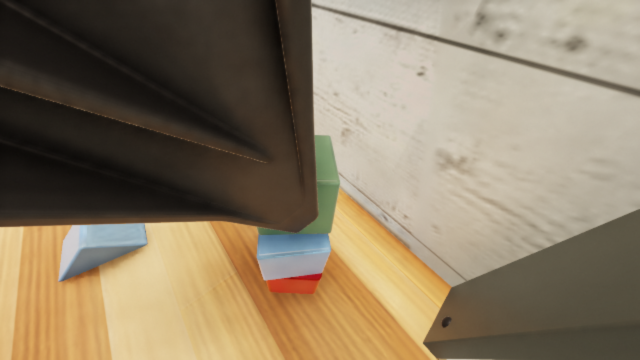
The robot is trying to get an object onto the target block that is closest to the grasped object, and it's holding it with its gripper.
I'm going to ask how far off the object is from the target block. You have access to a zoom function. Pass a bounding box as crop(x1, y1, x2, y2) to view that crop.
crop(210, 110, 380, 280)
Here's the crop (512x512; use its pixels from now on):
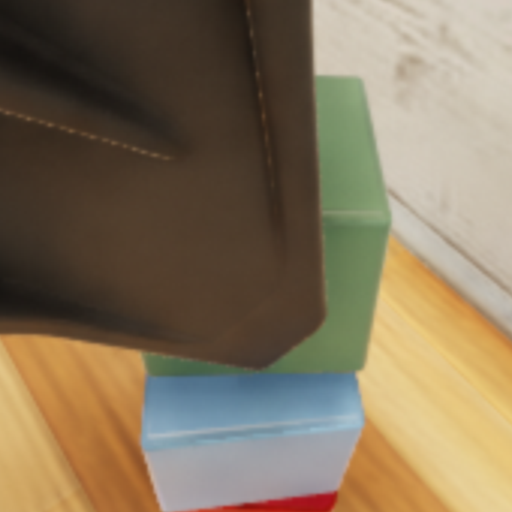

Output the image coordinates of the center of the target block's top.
(251,335)

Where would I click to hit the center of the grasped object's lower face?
(260,292)

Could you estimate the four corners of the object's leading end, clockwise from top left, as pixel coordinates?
(176,225), (348,225), (366,376), (144,381)

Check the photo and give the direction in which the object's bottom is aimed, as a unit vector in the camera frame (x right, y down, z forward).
[-0.06, 0.74, 0.67]

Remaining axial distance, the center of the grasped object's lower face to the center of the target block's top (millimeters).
2 mm

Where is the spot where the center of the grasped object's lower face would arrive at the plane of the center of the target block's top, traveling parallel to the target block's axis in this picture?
(260,299)

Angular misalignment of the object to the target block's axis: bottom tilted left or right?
right

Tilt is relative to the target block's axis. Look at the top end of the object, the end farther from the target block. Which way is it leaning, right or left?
Left

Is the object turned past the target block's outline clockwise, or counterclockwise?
clockwise

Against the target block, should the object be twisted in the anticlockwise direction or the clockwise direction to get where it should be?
anticlockwise

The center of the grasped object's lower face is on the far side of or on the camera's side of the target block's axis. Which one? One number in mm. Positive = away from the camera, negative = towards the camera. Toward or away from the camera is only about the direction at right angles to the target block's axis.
6

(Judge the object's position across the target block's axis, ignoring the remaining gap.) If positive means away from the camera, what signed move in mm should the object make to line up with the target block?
-6 mm

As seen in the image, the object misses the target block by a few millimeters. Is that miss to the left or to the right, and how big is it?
To the right, 1 mm

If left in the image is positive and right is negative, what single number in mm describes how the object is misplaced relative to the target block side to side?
-1 mm
